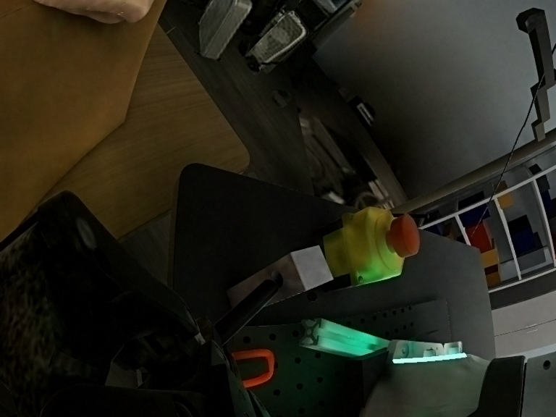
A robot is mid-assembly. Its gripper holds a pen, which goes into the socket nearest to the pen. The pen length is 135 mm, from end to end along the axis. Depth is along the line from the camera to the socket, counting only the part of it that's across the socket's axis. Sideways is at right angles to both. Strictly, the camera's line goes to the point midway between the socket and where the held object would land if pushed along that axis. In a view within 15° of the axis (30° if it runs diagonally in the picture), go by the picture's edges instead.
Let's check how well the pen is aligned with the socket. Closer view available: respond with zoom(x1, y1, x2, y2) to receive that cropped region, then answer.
zoom(190, 250, 290, 350)
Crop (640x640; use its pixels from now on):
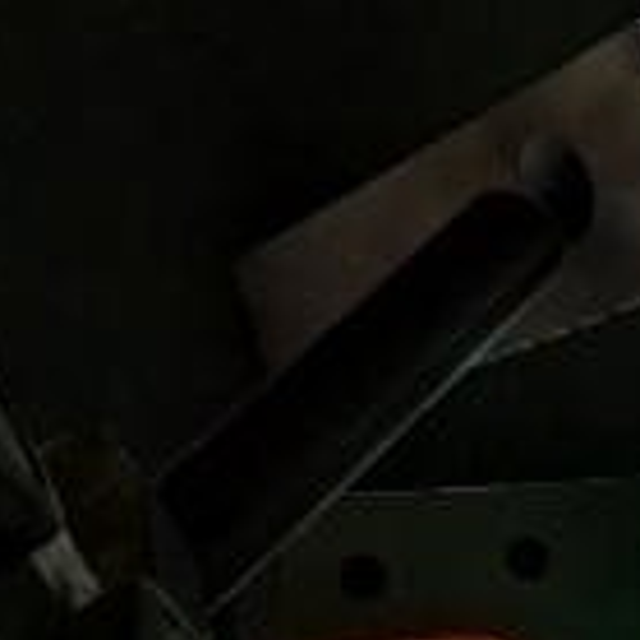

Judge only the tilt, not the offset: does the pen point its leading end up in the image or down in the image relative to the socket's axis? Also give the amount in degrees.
up, 21°

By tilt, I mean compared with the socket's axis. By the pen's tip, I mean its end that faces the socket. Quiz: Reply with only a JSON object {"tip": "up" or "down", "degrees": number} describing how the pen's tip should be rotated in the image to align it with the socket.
{"tip": "down", "degrees": 21}

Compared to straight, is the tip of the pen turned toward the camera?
No

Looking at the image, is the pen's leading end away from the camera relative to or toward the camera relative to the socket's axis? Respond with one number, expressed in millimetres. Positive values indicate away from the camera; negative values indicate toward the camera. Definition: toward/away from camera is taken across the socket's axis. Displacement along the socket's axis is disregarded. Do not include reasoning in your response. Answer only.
-0.3

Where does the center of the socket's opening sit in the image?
(555, 190)

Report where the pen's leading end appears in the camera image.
(525, 227)

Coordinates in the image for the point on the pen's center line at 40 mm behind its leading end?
(250, 487)

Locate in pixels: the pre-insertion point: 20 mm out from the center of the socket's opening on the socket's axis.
(391, 241)

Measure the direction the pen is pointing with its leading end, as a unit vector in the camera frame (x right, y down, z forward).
[0.56, -0.36, 0.75]

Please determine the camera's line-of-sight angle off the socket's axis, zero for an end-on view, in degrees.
52°

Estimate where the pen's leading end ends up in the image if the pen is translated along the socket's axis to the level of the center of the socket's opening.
(565, 214)
